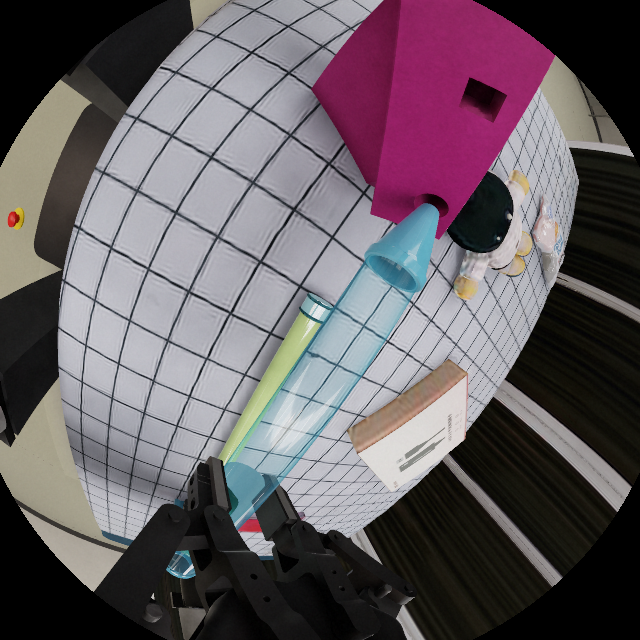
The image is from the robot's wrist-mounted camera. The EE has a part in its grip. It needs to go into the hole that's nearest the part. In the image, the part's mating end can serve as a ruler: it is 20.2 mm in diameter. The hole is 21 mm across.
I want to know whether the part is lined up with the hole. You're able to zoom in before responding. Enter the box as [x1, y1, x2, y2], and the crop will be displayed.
[350, 170, 510, 330]
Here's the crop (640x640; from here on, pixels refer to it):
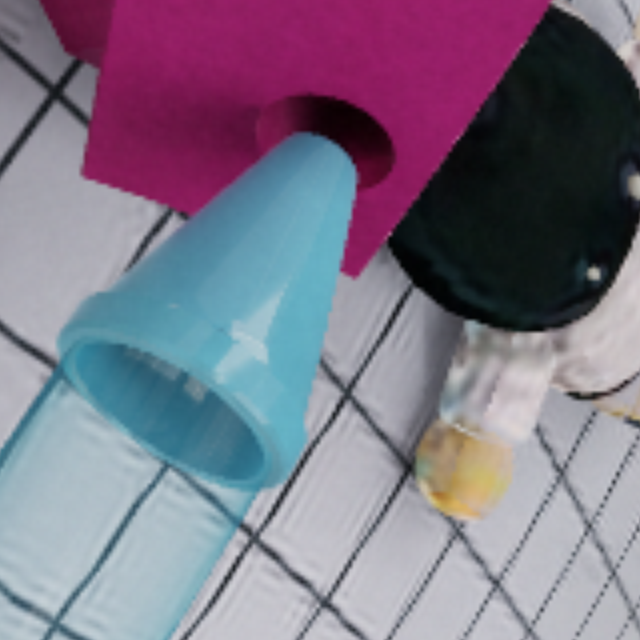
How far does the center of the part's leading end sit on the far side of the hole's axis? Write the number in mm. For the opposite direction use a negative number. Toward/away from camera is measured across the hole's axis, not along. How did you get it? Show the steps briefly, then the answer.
Leading end at [321, 159], hole at [324, 145]
Gap along the axis ≈ 6.3 mm
Pushed straight in, it lands at [328, 128]
Its miss has a component of 17.2 px nearer to the camera
Scale that way ≈ 4.49 px/mm
Offset = 17.2 / 4.49 = 3.8 mm
Answer: -3.8
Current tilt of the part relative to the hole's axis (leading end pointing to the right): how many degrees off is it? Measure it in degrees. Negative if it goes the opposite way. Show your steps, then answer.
Leading end at [321, 159]
50 mm back along its center line: [152, 439]
If it were straight, that would be at [243, 476]
The difference has a component of 98.4 px to the left
At about 8.36 px/mm, that's 98.4 / 8.36 = 11.8 mm
Its tail end leans asin(11.8 / 50) = 14° that way, so its leading end points to the right
Answer: 14
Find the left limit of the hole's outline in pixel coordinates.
[255, 127]
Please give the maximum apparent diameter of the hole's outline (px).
144
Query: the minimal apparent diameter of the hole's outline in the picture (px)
92
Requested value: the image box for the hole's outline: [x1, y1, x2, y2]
[255, 94, 395, 192]
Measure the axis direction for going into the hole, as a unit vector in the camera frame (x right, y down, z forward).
[0.36, -0.92, 0.14]
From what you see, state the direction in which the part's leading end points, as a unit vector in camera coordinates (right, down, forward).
[0.56, -0.82, 0.06]
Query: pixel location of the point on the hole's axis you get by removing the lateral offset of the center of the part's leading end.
[318, 176]
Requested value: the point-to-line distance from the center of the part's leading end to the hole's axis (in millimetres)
3.8
